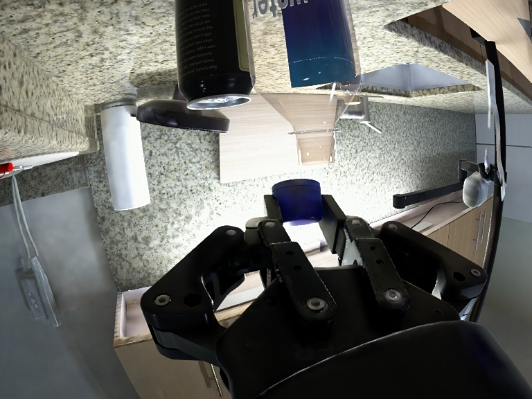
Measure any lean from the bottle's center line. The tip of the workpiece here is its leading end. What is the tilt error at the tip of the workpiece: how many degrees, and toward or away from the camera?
26.5° away from the camera
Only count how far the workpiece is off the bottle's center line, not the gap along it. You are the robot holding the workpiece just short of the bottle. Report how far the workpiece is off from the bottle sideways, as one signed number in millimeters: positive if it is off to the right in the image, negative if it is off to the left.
-14.2 mm
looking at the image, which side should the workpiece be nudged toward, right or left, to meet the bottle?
right
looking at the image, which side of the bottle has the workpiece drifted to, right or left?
left
